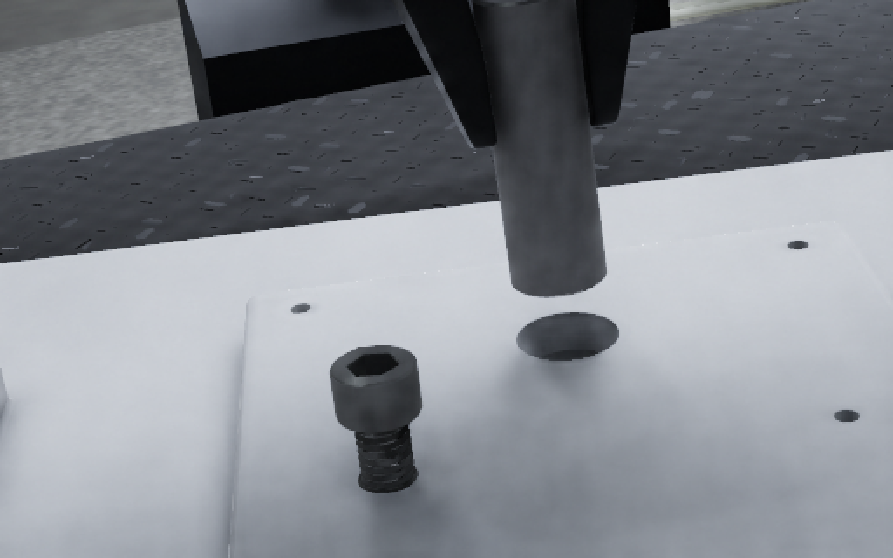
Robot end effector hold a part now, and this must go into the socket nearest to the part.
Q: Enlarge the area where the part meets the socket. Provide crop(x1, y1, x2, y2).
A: crop(290, 0, 840, 550)
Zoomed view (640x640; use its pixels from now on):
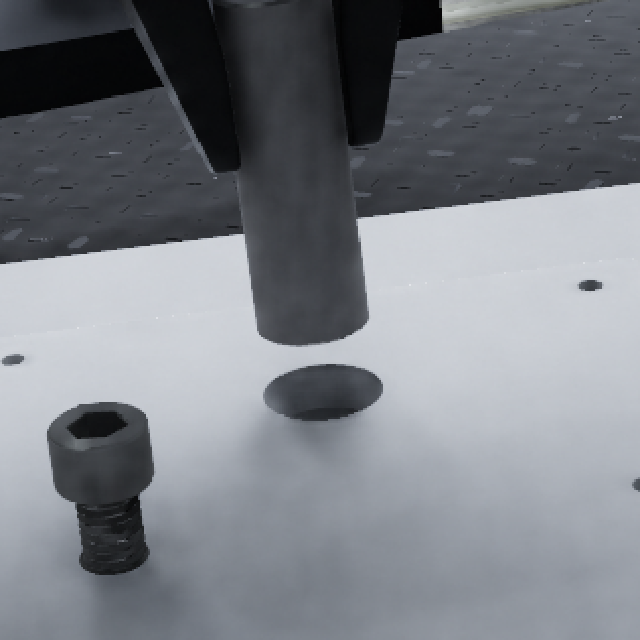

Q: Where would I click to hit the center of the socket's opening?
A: (322, 390)

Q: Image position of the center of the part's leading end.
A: (313, 325)

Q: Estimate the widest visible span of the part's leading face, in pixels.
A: 112

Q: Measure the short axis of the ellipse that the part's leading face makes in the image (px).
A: 41

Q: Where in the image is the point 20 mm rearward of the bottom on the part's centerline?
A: (296, 193)

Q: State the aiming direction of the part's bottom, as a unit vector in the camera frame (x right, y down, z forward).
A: [0.14, 0.92, 0.36]

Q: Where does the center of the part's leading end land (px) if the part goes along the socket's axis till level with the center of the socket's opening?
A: (319, 389)

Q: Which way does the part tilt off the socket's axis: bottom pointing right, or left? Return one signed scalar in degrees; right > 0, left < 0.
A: 2

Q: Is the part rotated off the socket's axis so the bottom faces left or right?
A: right

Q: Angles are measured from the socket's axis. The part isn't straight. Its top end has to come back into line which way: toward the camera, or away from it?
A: toward

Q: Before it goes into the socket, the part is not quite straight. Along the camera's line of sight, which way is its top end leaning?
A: Away from the camera

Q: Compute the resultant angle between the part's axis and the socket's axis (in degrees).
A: 4
